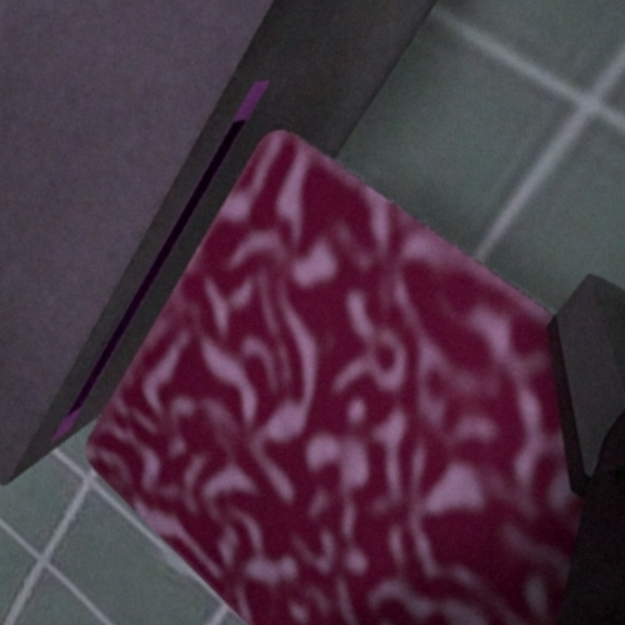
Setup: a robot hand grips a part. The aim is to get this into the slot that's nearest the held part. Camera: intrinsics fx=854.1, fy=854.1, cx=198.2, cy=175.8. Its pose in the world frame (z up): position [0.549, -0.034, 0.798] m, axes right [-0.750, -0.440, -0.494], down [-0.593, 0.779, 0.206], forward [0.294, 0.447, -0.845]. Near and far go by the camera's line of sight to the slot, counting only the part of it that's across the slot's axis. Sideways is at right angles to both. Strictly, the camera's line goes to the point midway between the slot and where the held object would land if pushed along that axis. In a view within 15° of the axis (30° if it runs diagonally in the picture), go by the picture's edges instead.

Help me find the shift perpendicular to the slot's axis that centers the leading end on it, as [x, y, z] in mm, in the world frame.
[0.0, 5.4, -6.9]

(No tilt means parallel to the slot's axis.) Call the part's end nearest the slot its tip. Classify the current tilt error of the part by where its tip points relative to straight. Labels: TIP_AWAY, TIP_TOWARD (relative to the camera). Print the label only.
TIP_AWAY

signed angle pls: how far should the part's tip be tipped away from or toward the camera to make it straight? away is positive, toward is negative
-6°

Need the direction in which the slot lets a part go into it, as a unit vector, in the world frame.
[1.00, 0.00, 0.00]

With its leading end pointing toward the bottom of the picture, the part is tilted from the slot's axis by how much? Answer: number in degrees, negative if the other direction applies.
0

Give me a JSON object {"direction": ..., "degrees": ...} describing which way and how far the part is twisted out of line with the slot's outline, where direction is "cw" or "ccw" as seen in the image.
{"direction": "cw", "degrees": 8}

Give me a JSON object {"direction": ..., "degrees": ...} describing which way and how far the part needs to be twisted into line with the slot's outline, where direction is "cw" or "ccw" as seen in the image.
{"direction": "ccw", "degrees": 8}

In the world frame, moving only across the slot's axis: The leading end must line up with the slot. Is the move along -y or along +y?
+y

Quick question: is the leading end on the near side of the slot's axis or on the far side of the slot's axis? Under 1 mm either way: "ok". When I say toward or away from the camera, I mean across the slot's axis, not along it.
Near side

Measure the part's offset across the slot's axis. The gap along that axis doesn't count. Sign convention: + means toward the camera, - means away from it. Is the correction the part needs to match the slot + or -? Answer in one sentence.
The correction is -.

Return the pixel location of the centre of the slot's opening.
(148, 281)

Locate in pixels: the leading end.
(172, 298)

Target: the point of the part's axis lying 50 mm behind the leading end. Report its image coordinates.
(492, 572)

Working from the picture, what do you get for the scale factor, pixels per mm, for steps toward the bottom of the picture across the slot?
6.9

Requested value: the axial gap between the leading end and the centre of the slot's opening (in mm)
6.5 mm

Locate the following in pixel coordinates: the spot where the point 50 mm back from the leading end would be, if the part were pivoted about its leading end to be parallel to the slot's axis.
(486, 567)

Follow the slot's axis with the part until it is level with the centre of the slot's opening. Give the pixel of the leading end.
(137, 268)

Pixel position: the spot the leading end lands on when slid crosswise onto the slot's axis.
(180, 309)
